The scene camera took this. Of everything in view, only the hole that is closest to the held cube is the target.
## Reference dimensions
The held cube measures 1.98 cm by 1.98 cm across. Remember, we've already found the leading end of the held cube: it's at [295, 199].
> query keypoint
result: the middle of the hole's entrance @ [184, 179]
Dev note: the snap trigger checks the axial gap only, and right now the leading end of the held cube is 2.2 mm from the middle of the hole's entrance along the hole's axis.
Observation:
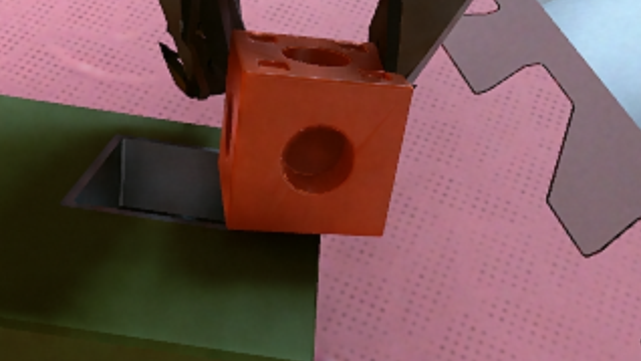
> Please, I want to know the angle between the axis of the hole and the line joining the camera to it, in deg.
66°

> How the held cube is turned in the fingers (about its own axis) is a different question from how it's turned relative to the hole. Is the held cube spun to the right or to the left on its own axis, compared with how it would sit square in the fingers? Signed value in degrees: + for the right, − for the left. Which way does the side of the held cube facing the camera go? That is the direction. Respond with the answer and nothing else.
11

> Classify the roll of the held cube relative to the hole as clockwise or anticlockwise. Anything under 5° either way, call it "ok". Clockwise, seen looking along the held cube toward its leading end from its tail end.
anticlockwise

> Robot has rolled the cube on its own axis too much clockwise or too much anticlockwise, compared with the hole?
anticlockwise

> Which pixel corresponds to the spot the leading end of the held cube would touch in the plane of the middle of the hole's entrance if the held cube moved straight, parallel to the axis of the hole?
[292, 213]

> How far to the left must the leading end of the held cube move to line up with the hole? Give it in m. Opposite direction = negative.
0.0155

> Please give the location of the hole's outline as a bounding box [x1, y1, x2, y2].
[72, 137, 274, 229]

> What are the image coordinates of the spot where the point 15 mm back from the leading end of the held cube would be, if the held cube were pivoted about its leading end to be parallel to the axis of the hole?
[311, 92]

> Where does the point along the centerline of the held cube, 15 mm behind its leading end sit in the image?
[310, 92]

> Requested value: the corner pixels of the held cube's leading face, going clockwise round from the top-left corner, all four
[217, 164], [351, 173], [383, 238], [225, 230]

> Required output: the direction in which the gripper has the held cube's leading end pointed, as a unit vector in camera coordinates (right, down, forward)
[-0.13, 0.89, 0.43]

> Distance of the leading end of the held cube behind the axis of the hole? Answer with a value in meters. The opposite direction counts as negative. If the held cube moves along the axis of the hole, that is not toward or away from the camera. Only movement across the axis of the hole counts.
-0.0071

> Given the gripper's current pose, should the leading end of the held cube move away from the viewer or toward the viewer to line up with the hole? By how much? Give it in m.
away, 0.0071 m

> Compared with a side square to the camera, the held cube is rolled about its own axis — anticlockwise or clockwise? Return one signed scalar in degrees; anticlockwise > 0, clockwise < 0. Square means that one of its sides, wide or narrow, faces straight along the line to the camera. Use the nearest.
12

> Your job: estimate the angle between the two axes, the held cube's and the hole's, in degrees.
1°
